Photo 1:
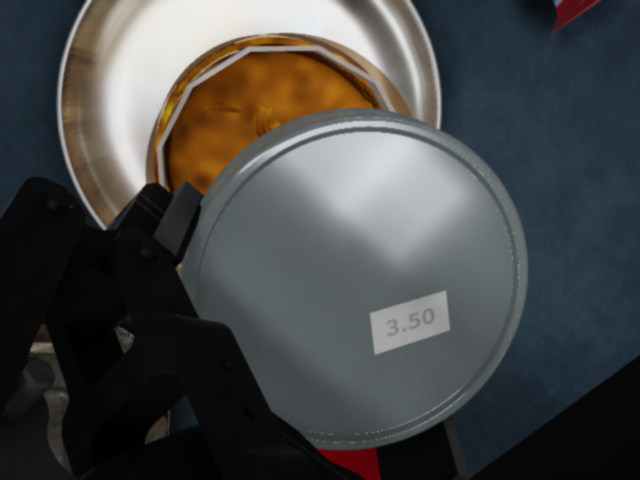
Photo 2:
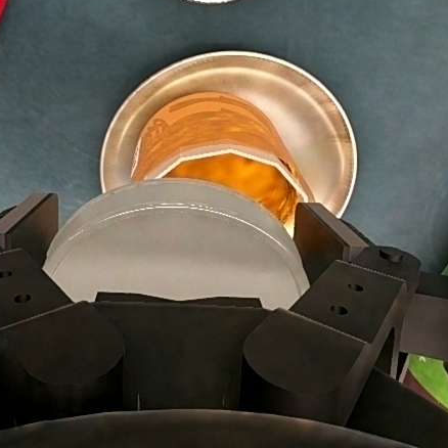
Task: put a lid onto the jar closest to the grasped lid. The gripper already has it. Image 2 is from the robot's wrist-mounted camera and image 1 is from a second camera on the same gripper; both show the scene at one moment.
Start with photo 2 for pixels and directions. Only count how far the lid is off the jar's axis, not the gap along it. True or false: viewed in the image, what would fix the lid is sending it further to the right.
True
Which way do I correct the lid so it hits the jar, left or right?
right
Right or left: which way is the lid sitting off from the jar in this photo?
left
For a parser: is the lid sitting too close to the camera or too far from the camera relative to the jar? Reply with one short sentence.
It is too close to the camera.
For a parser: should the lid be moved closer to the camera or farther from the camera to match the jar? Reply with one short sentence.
It should be moved farther from the camera.
